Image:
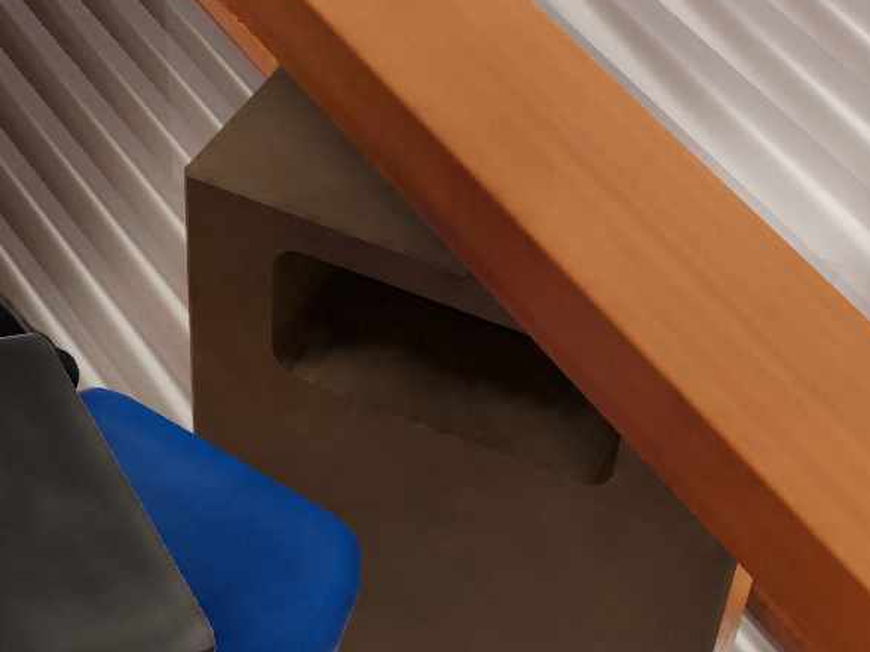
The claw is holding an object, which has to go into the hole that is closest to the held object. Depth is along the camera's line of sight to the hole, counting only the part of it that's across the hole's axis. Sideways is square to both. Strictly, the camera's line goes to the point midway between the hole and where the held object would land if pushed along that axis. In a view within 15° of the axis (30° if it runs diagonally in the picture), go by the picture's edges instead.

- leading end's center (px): (219, 494)
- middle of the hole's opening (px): (445, 370)
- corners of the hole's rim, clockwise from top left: (272, 241), (633, 373), (609, 494), (271, 368)
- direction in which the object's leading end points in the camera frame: [0.32, -0.61, 0.73]
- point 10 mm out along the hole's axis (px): (410, 422)
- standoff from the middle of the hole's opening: 27 mm
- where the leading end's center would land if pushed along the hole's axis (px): (326, 351)
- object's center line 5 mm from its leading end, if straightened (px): (197, 523)
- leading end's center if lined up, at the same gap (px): (346, 518)
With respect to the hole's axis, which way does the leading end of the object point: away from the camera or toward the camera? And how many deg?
away, 1°
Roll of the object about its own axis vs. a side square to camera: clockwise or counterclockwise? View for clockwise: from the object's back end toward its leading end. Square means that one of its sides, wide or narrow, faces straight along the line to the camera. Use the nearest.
counterclockwise
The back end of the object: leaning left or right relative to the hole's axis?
left
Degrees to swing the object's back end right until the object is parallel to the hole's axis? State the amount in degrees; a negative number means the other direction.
+2
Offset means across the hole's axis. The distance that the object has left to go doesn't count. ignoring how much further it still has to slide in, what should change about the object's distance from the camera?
make it closer
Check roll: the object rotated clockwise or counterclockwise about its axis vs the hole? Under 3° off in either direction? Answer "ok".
clockwise
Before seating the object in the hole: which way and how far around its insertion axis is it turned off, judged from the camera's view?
clockwise 13°
